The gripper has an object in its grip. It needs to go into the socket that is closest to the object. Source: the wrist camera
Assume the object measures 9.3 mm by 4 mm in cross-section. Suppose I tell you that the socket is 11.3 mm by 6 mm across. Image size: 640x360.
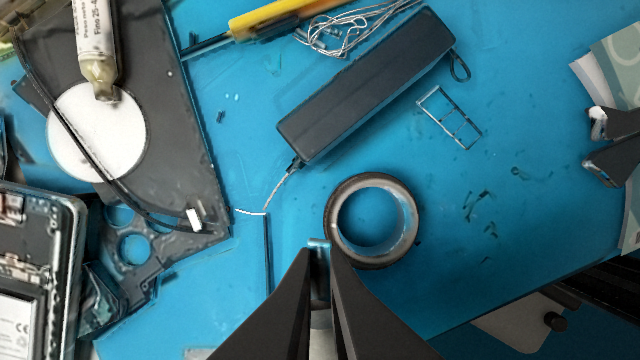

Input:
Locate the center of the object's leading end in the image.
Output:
(320, 297)
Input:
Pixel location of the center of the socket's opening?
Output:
(322, 303)
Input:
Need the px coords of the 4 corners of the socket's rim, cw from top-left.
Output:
(309, 300), (335, 296), (336, 307), (309, 311)
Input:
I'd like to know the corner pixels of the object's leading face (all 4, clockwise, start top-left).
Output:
(311, 292), (332, 296), (330, 303), (308, 299)
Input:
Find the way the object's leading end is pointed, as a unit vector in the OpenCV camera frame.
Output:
[0.02, 0.90, 0.45]
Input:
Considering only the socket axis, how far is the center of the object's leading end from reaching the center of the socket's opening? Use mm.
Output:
5.5 mm
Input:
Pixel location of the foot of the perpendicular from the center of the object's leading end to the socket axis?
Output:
(321, 294)
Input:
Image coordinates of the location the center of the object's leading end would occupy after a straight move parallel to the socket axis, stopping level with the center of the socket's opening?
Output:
(322, 307)
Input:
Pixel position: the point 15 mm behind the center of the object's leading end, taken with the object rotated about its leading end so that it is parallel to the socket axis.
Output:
(316, 268)
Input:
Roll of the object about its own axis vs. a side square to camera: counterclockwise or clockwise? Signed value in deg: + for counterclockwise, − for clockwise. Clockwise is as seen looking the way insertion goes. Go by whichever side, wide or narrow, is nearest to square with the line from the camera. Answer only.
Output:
-16
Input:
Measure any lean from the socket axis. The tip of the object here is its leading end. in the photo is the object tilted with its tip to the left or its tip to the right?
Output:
left
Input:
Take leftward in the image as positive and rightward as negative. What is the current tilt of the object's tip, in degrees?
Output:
5°
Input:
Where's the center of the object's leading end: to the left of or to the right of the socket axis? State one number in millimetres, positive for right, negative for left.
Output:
-0.3
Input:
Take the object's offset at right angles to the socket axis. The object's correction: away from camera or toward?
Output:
Away from the camera.
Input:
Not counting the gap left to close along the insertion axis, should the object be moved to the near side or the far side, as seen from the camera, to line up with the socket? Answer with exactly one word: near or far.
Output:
far
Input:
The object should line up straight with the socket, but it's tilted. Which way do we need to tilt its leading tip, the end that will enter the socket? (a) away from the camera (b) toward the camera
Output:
b
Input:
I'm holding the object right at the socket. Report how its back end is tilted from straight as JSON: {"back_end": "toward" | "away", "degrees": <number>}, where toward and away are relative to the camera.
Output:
{"back_end": "toward", "degrees": 4}
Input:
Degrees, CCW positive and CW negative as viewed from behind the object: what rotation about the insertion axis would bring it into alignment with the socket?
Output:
17°
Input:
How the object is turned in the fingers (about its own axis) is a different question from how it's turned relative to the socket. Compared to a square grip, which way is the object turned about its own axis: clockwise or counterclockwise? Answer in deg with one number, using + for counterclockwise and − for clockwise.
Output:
-15
